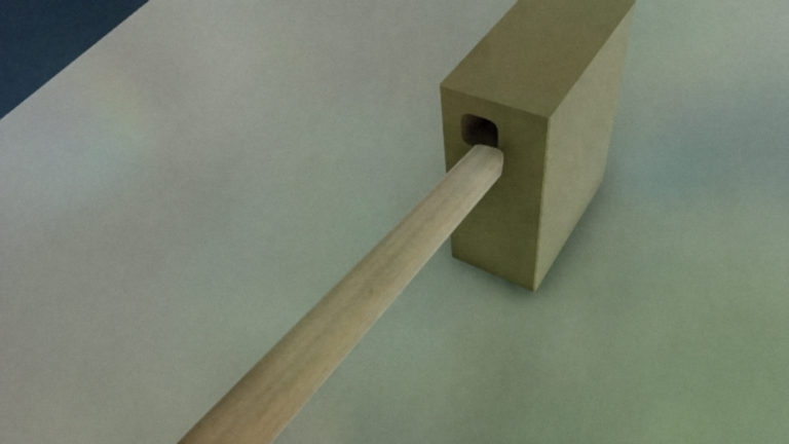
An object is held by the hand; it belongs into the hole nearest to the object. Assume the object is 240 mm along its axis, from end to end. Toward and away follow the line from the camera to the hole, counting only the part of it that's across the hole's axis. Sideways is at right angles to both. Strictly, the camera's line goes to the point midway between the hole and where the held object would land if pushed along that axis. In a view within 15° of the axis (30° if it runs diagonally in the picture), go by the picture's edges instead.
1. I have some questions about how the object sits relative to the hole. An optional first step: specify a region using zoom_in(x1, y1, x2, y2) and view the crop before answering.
zoom_in(380, 110, 570, 300)
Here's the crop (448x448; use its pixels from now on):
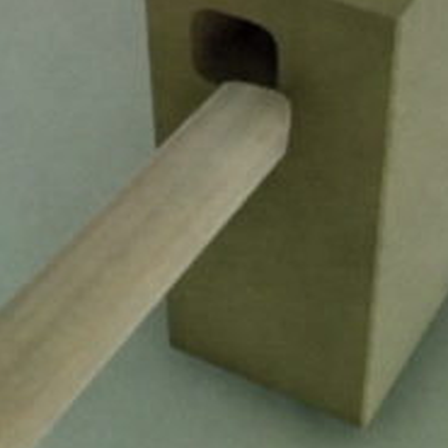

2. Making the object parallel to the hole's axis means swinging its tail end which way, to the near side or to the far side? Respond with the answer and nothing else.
Far side

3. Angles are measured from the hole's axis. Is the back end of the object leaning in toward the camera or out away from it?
toward

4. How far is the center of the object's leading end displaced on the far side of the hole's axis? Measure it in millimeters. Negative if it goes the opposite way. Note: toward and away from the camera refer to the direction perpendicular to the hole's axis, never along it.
1.4

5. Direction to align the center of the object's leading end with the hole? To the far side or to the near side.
Near side
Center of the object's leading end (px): (254, 119)
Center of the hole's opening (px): (233, 54)
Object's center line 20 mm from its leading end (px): (168, 211)
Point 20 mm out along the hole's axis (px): (126, 185)
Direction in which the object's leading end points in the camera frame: [0.48, -0.47, 0.74]
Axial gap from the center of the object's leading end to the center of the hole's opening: 3.6 mm
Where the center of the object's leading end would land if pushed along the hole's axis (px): (271, 96)
